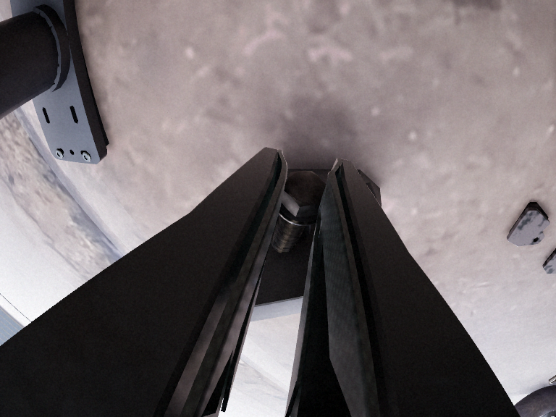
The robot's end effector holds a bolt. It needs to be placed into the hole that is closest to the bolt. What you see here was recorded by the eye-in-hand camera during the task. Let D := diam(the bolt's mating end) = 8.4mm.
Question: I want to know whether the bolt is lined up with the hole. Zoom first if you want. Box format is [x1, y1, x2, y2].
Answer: [220, 180, 340, 300]
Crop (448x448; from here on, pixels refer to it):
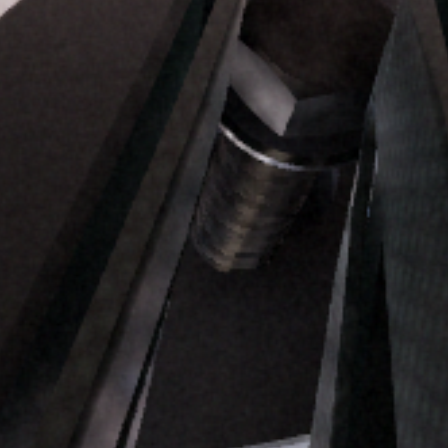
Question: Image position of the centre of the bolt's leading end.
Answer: (235, 232)
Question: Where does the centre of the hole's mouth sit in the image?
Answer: (266, 175)
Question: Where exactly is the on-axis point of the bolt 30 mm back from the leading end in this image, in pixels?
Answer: (309, 58)
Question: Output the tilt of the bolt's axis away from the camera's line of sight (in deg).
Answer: 26 degrees
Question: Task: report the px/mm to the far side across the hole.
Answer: 9.2
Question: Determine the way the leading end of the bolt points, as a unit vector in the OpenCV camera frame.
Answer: [-0.15, 0.50, 0.85]
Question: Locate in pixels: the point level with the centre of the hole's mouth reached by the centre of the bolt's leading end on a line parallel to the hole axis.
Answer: (236, 240)
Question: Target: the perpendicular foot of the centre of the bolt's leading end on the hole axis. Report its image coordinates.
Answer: (266, 166)
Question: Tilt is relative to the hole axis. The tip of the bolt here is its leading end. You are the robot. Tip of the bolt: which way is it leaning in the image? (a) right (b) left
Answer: b
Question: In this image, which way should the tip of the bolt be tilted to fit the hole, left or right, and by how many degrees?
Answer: Right, 14 degrees
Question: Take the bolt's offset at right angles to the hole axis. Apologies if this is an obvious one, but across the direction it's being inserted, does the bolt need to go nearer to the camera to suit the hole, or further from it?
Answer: further
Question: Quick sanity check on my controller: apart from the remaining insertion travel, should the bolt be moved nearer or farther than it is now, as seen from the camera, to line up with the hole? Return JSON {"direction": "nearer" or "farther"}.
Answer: {"direction": "farther"}
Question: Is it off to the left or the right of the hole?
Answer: left
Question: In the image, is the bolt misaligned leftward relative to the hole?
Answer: Yes
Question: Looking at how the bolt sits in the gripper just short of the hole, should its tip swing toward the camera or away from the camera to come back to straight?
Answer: Its tip should swing 2° toward the camera.
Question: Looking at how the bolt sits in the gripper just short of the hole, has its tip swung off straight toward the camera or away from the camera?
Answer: Its tip has swung 2° away from the camera.
